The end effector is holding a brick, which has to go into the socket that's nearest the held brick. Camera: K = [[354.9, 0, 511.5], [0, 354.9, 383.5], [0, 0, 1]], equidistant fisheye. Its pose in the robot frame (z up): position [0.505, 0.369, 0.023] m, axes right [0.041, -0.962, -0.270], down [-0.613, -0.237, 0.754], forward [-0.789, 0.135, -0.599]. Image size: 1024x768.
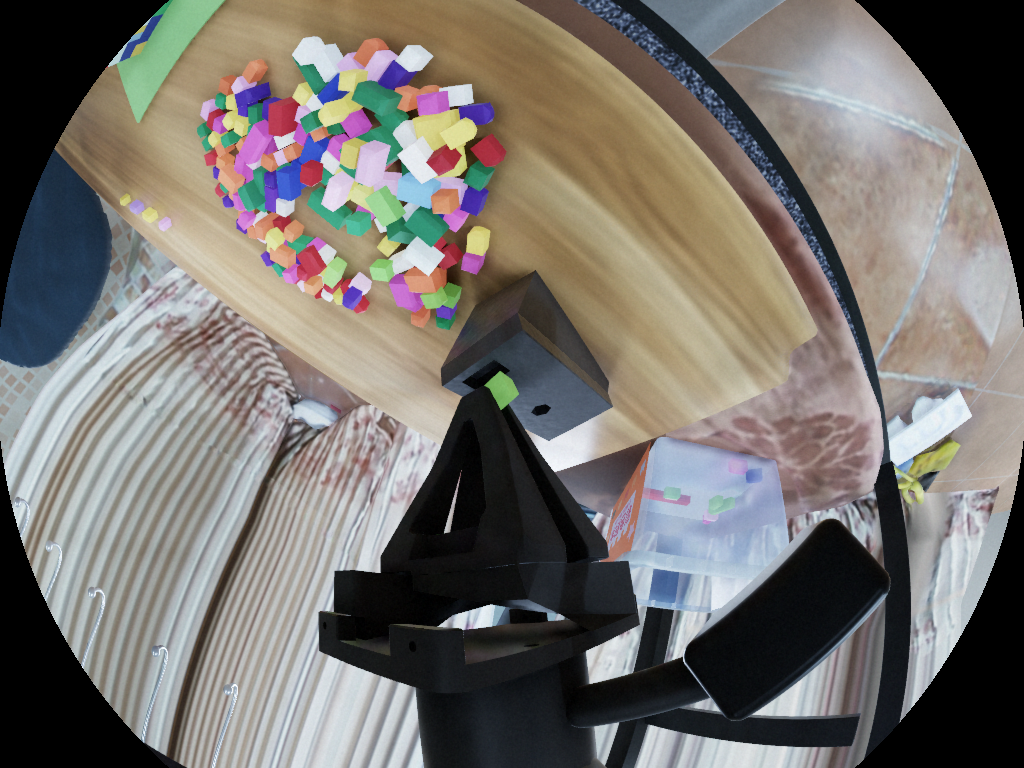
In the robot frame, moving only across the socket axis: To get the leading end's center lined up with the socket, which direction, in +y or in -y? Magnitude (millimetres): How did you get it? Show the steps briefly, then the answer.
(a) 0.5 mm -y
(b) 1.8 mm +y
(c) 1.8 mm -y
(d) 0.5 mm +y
Move right ≈ -2.0 mm, along [0.09, -0.90, -0.43]
Move away from the camera ≈ 0.2 mm, along [-1.00, -0.08, -0.04]
y: -2.0 × -0.9 + 0.2 × -0.08 = 1.8 mm
Final answer: b
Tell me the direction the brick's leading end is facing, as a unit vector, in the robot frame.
[-0.19, 0.54, -0.82]
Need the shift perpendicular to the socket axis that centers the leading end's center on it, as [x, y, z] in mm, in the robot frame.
[-0.4, 1.8, 0.9]
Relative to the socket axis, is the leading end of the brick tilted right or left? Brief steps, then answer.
Leading end at (492, 387)
10 mm back along its center line: (499, 403)
If it were straight, that would be at (495, 406)
The difference has a component of 3.8 px right
At about 2.46 px/mm, that's 3.8 / 2.46 = 1.5 mm
Its back end leans asin(1.5 / 10) = 9° that way, so its leading end points left
Final answer: left
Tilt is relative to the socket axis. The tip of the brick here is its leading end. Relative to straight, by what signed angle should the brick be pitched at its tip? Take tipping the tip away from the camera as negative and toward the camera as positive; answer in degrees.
+10°
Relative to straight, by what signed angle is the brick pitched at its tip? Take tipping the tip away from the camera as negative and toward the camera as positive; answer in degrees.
-10°
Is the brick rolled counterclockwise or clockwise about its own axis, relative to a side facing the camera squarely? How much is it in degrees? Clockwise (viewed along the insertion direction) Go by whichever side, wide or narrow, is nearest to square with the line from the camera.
counterclockwise, 26 degrees
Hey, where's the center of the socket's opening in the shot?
(485, 376)
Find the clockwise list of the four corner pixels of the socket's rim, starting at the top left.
(461, 382), (494, 359), (510, 370), (478, 391)
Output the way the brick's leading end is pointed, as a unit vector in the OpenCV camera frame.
[-0.31, -0.63, 0.71]
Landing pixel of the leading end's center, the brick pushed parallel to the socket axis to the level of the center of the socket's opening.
(490, 375)
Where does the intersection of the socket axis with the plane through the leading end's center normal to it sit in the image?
(487, 388)
